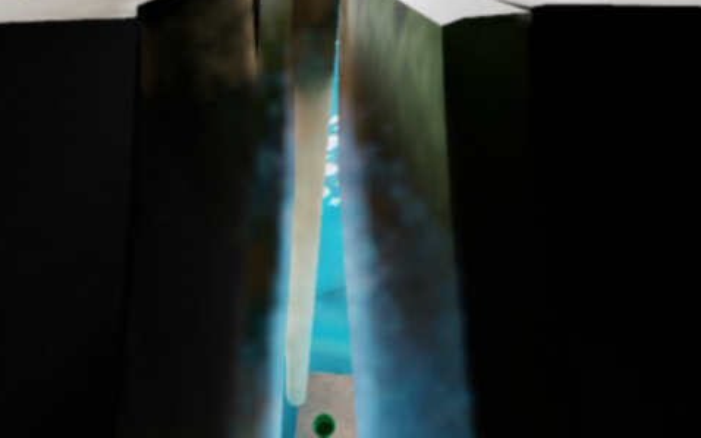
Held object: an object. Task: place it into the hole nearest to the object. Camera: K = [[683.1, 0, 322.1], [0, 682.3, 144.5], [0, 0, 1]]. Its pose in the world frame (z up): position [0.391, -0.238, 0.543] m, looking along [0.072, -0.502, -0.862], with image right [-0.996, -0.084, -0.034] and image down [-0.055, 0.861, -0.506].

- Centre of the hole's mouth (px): (324, 425)
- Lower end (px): (296, 397)
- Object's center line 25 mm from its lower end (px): (296, 377)
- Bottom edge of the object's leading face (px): (296, 406)
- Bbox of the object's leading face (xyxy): [286, 387, 305, 406]
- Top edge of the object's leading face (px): (296, 387)
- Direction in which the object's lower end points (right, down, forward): [-0.04, 0.52, 0.85]

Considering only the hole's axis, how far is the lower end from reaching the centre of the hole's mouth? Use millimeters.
Hard to tell from nearly end-on: probably 18 to 44 mm. A side view would settle it.
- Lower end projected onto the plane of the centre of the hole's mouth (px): (302, 413)

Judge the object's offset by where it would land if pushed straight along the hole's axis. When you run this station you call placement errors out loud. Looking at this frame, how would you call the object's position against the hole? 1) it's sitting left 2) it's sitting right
1

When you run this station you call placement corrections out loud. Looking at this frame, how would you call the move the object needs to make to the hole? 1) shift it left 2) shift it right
2

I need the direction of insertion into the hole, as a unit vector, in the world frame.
[0.00, 0.00, -1.00]

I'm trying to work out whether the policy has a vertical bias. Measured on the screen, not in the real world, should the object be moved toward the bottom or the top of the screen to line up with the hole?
Bottom

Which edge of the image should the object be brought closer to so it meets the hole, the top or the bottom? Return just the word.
bottom

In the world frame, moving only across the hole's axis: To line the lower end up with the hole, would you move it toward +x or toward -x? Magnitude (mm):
8 mm -x

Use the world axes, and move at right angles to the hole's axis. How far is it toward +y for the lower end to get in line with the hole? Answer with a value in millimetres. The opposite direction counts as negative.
3

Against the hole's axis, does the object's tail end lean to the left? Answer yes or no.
No

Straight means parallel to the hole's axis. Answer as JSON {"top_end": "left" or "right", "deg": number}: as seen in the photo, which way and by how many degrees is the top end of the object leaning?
{"top_end": "right", "deg": 4}

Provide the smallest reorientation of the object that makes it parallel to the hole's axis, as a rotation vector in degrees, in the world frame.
[-1, 4, 0]

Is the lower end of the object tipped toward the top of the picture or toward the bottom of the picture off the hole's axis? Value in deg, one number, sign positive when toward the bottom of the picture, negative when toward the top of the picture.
1
